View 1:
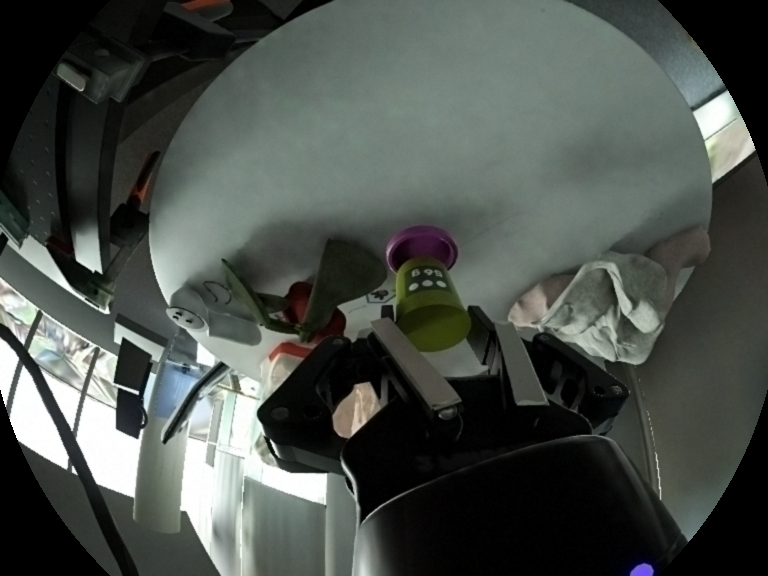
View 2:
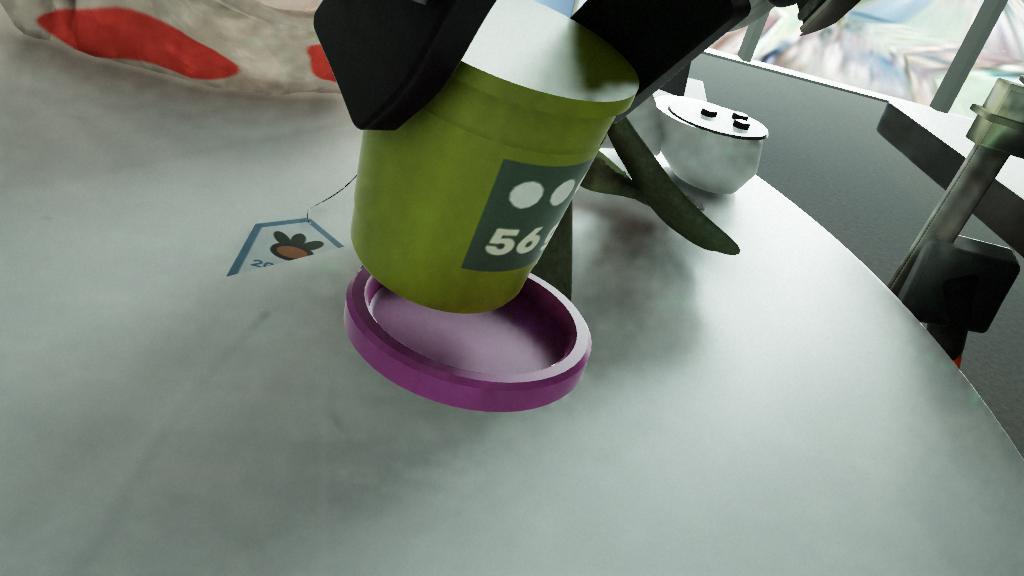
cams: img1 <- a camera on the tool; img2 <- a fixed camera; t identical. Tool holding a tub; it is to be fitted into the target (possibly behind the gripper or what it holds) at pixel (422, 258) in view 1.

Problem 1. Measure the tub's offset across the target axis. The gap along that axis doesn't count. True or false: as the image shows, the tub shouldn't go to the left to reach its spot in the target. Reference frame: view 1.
True
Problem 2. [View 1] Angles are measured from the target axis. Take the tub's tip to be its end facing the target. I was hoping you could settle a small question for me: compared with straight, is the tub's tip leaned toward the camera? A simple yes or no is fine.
No
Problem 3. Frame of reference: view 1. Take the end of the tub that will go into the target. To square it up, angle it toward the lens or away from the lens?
Toward the lens
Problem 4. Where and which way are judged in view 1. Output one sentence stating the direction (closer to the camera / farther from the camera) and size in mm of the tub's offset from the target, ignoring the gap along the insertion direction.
The tub is 12.8 mm farther from the camera.
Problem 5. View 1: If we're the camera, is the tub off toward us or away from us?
away from us
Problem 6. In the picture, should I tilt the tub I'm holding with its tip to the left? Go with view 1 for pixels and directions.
No
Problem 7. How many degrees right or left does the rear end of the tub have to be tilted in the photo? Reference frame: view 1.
2° left.
